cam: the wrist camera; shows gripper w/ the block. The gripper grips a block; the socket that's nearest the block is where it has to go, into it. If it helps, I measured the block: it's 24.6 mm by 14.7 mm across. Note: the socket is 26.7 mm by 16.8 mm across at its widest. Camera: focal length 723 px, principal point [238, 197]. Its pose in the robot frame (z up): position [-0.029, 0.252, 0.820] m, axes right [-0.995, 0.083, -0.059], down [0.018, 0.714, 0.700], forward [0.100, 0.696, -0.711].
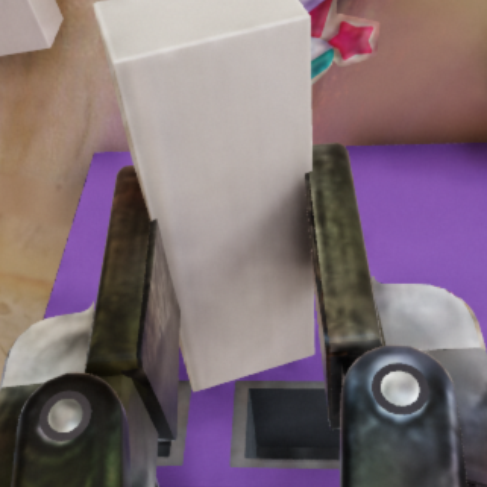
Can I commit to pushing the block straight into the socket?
No. Turn the block 20 deg clockwise, as seen from its rear end. Move the block 11.7 mm to the right and 3.9 mm toward the viewer. Then push it straight in.
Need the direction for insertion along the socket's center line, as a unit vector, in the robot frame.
[0.00, 1.00, 0.00]
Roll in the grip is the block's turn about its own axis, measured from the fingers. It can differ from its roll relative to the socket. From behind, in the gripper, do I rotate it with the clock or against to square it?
with
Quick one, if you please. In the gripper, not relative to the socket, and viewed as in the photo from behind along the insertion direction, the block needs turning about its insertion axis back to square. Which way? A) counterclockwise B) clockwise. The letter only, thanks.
B
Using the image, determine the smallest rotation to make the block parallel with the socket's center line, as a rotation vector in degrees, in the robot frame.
[1, 0, 0]
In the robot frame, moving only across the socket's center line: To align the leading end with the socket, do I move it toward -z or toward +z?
+z
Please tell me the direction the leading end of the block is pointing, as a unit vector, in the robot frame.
[0.00, 1.00, -0.02]
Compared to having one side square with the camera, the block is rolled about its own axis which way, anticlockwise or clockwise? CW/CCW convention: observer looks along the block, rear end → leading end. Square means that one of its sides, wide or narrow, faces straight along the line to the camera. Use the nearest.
Anticlockwise
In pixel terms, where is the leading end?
[243, 343]
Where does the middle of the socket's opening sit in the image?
[307, 422]
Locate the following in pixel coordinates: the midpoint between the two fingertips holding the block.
[237, 193]
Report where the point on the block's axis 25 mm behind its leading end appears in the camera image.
[232, 262]
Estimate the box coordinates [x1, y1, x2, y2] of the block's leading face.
[175, 297, 315, 393]
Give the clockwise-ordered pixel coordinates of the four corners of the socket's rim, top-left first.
[248, 388], [366, 389], [371, 460], [244, 458]
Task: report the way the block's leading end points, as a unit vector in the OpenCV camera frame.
[0.08, 0.70, 0.71]
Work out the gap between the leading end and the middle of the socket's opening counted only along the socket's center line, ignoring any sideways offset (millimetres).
26.3
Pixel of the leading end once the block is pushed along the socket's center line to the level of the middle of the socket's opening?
[252, 410]
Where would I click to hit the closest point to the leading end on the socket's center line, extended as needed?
[304, 355]
